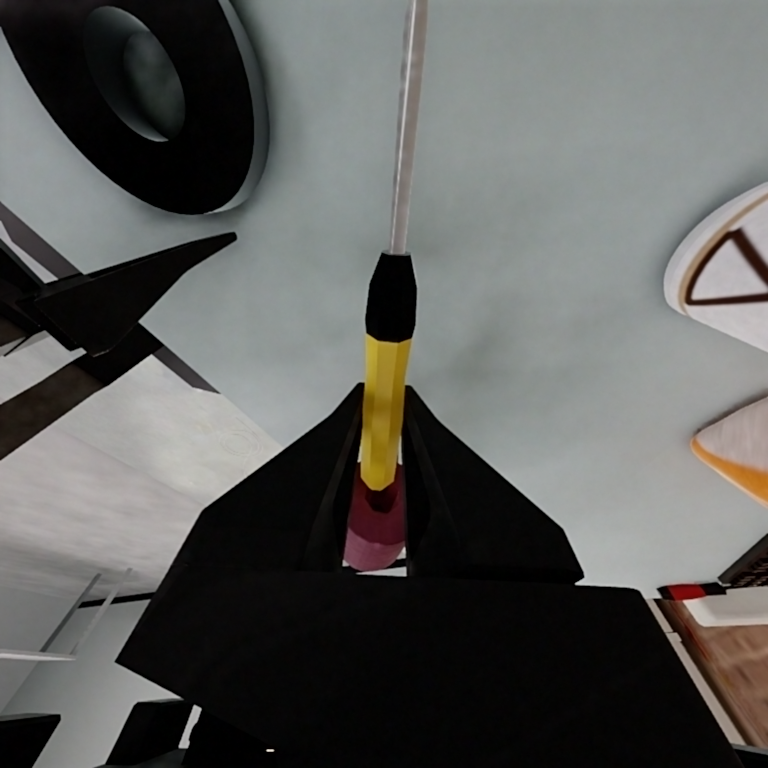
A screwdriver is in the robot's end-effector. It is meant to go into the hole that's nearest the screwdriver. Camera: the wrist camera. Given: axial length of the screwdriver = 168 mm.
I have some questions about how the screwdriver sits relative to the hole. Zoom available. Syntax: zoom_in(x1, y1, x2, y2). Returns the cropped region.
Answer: zoom_in(310, 390, 450, 530)
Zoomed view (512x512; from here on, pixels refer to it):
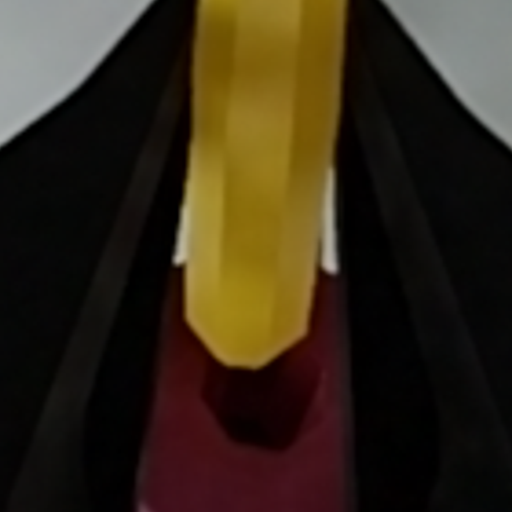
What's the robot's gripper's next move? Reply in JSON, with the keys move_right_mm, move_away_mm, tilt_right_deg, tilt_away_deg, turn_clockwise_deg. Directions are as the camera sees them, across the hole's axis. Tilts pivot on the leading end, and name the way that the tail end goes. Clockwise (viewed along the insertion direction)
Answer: {"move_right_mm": 5.5, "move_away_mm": -5.7, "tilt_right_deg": 8, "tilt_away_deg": 2, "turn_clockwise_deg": 0}
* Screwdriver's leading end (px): (246, 333)
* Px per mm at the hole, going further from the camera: 6.1
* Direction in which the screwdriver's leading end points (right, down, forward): [-0.06, 0.78, 0.62]
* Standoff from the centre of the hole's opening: 1.8 mm
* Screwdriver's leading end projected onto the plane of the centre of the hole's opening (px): (244, 339)
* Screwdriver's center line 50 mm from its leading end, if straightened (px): (317, 127)
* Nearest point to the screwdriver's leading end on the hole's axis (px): (266, 378)
